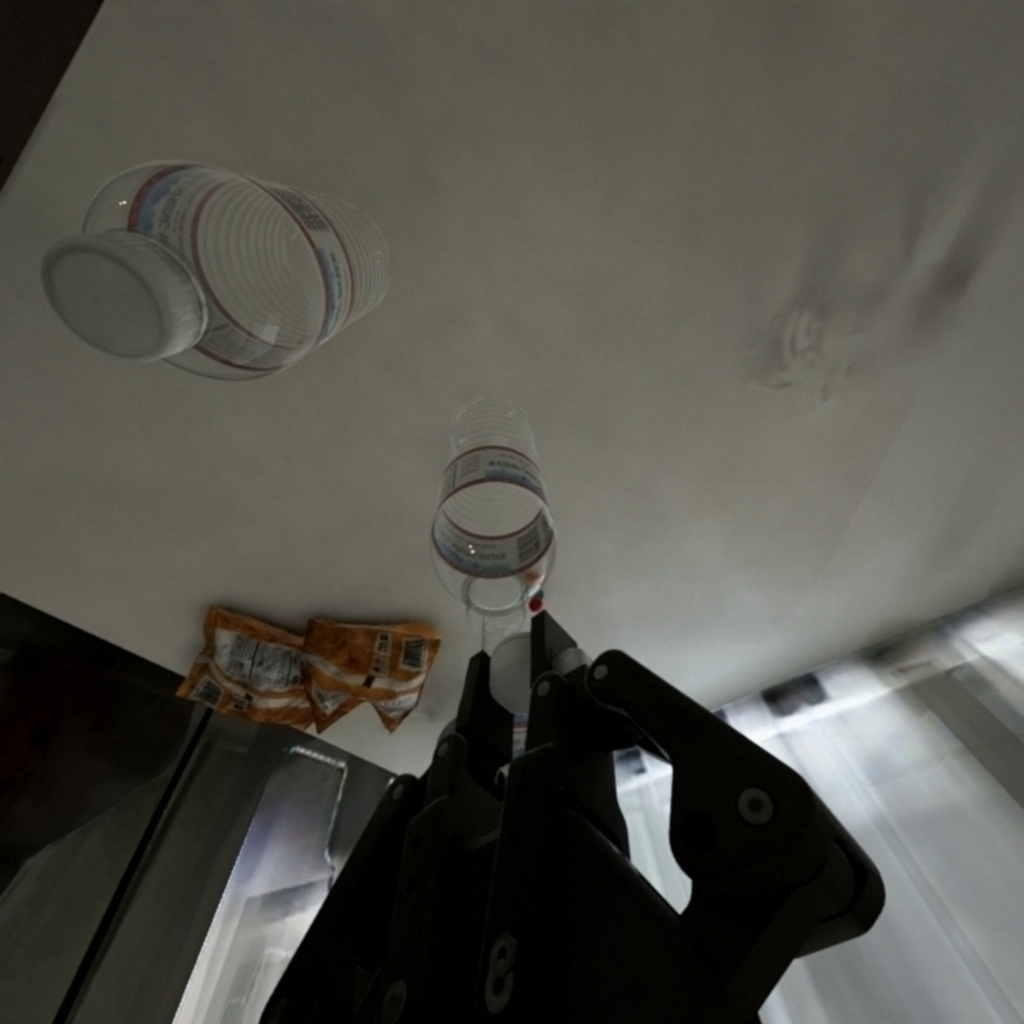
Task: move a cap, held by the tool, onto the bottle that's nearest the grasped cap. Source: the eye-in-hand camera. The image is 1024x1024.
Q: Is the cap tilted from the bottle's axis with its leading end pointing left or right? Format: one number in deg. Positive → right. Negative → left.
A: 3

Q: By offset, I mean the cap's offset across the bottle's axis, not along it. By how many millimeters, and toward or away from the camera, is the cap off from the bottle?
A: 12 mm away from the camera.

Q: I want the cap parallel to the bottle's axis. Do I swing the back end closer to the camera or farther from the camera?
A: farther

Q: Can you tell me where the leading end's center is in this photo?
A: (525, 660)

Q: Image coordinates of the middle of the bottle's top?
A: (495, 593)

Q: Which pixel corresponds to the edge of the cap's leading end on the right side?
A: (561, 659)

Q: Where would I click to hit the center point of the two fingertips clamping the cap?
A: (521, 648)

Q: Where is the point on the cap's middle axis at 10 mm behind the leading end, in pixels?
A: (526, 679)

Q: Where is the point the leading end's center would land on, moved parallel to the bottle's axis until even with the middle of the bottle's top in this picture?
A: (521, 611)

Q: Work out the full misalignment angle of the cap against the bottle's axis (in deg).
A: 12 deg
